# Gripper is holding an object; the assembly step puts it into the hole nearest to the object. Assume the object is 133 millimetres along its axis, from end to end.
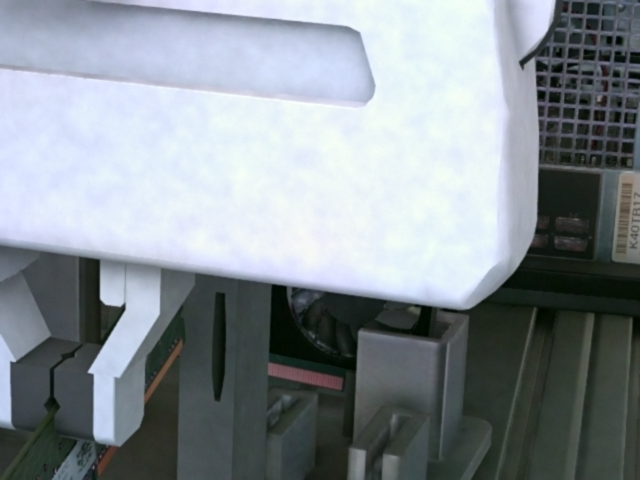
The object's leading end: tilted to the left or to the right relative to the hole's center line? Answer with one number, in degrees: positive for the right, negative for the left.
0
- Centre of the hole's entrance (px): [218, 347]
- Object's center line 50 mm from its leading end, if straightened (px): [98, 355]
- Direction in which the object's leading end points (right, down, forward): [0.29, -0.50, 0.82]

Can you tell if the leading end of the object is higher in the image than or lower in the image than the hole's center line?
Higher

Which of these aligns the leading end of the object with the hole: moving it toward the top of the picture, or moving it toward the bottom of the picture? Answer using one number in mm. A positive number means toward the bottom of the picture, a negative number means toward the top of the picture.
18.8
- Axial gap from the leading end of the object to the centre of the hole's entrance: 12.0 mm
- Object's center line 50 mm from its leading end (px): [104, 402]
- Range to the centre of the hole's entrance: 47.0 cm
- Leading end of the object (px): [179, 292]
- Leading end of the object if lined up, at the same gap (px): [202, 362]
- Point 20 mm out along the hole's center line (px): [190, 372]

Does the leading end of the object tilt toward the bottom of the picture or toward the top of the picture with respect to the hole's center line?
Up
